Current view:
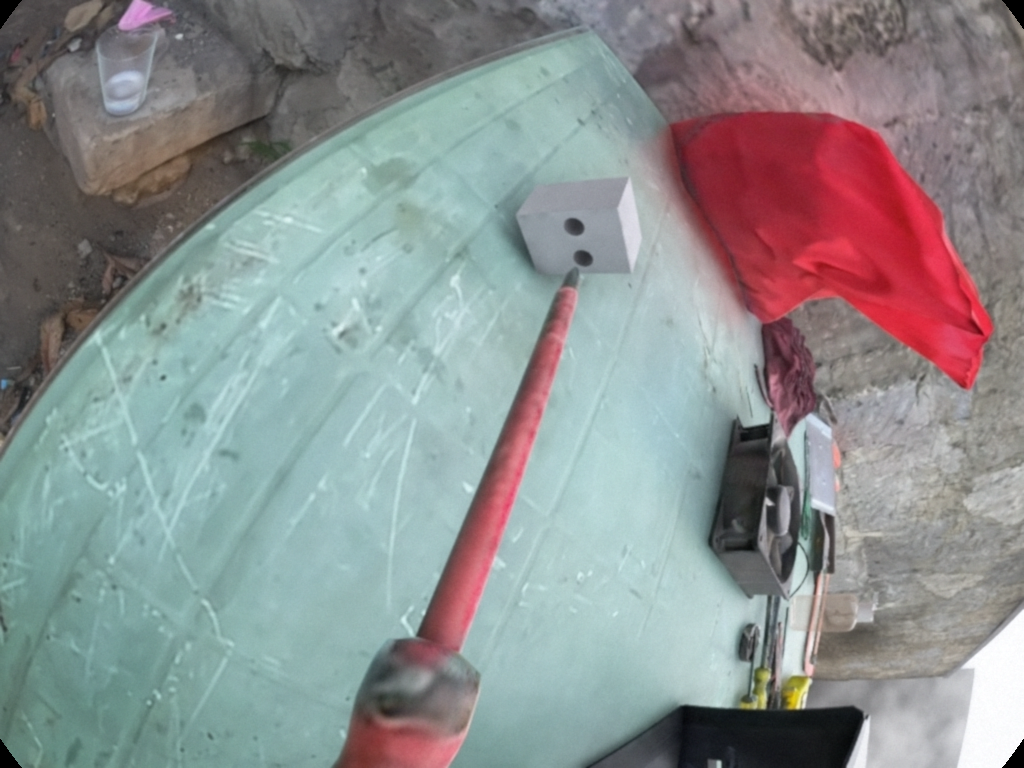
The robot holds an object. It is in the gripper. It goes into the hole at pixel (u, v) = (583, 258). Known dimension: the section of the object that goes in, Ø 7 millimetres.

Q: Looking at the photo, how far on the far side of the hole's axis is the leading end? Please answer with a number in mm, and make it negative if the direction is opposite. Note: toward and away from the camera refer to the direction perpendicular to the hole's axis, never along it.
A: -8.1
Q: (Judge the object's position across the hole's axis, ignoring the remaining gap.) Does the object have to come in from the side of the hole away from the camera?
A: No
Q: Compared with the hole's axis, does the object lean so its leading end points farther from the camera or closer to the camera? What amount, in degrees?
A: farther, 14°
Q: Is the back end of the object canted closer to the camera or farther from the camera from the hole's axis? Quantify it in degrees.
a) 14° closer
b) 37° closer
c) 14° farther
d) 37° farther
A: a
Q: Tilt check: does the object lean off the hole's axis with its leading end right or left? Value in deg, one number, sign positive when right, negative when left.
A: -2
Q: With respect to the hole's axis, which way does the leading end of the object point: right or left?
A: left
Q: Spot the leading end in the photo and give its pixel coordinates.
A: [575, 270]
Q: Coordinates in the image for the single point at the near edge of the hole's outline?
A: [586, 251]
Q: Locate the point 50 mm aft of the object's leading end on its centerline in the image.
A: [550, 340]
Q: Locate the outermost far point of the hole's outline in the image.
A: [580, 265]
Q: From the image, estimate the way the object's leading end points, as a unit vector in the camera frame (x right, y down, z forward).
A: [0.27, -0.65, 0.72]
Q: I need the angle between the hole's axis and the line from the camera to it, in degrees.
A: 40°
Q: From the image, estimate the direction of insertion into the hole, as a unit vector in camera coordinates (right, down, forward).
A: [0.36, -0.78, 0.52]
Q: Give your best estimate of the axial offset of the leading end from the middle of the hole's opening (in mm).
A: 18.6 mm
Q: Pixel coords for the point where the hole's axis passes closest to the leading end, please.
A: [571, 284]
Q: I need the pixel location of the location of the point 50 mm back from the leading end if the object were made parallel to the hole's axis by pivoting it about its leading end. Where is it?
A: [534, 363]
